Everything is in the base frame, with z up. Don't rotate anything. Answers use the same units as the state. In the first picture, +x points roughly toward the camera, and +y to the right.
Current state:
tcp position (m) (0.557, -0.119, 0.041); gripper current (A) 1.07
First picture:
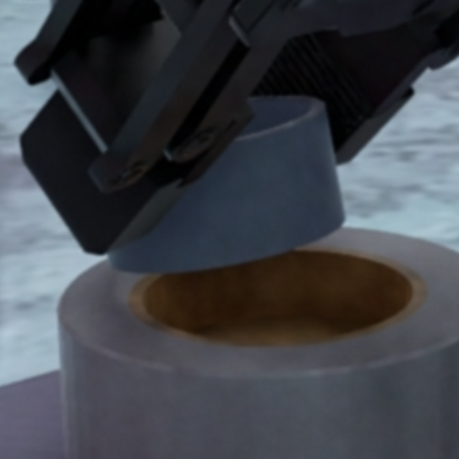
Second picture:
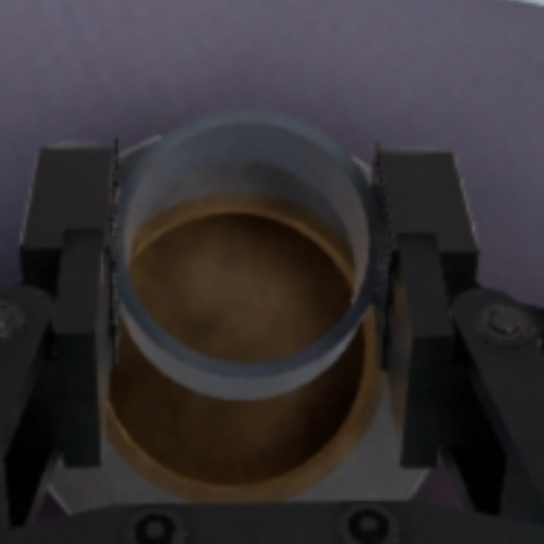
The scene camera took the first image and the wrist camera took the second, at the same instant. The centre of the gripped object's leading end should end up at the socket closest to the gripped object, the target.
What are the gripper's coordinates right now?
(0.557, -0.119, 0.041)
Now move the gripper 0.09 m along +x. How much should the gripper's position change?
(0.090, 0.000, 0.000)
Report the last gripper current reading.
1.07 A
